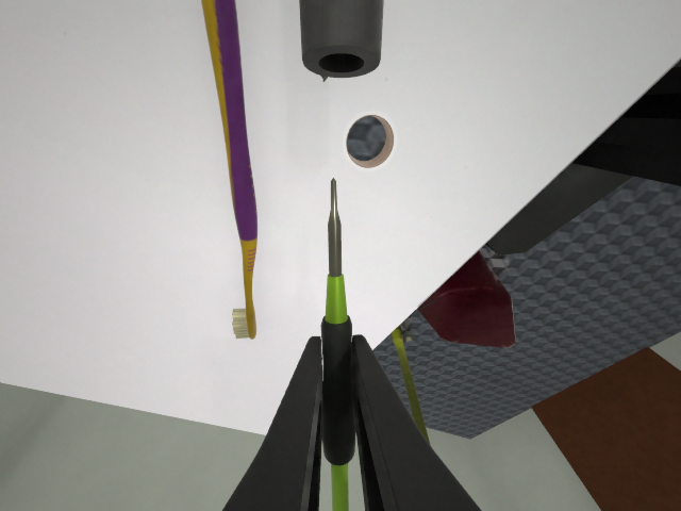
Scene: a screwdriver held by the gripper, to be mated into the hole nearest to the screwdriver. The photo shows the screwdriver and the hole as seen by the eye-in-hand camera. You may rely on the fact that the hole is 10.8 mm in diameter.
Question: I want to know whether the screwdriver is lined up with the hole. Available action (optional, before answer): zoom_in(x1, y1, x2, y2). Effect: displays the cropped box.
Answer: zoom_in(140, 0, 520, 380)
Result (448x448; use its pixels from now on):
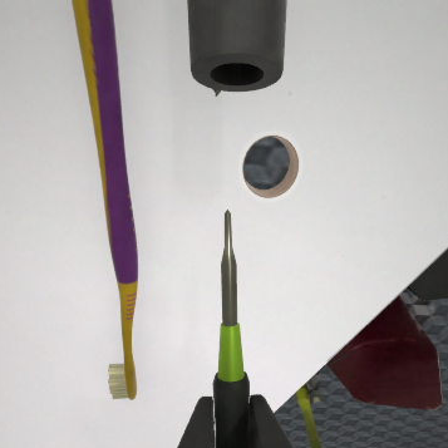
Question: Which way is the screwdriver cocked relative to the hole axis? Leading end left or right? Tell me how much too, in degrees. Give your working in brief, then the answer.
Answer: Leading end at [227, 208]
50 mm back along its center line: [231, 415]
If it were straight, that would be at [229, 396]
The difference has a component of 3.0 px right
At about 3.74 px/mm, that's 3.0 / 3.74 = 0.8 mm
Its back end leans asin(0.8 / 50) = 1° that way, so its leading end points left
Answer: Left, 1 deg
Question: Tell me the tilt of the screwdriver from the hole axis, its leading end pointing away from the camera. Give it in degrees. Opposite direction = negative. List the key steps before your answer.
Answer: If it were straight, the screwdriver would be seen about 92° from end-on
It's seen about 82° from end-on
Its back end leans 92 - 82 = 10° towards the camera, so its leading end points away from the camera
Answer: 10
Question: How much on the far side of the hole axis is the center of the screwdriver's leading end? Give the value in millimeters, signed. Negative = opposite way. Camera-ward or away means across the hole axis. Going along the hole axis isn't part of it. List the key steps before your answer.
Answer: Leading end at [227, 208], hole at [236, 75]
Gap along the axis ≈ 25.2 mm
Pushed straight in, it lands at [226, 64]
Its miss has a component of 10.5 px towards the camera
Scale that way ≈ 2.29 px/mm
Offset = 10.5 / 2.29 = 4.6 mm
Answer: -4.6
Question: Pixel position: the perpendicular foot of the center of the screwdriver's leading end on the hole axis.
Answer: [236, 208]
